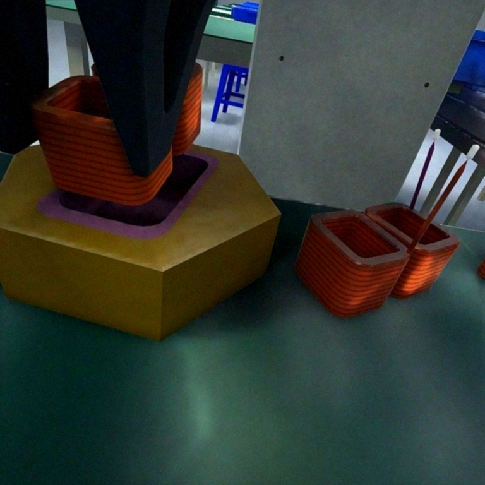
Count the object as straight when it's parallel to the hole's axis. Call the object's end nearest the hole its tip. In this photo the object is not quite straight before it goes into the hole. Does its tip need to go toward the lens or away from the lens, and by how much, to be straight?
Toward the lens, 9°
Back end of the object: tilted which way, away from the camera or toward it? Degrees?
Toward the camera, 9°
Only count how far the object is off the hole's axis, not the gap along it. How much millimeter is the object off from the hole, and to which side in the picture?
2.6 mm to the left
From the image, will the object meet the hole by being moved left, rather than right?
No
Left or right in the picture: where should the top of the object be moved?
Right
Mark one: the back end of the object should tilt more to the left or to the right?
right
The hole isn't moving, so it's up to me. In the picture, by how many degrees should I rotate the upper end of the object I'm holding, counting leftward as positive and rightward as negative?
-4°
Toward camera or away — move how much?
4.1 mm toward the camera.
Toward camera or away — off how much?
4.1 mm away from the camera.
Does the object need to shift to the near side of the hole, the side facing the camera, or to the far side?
near
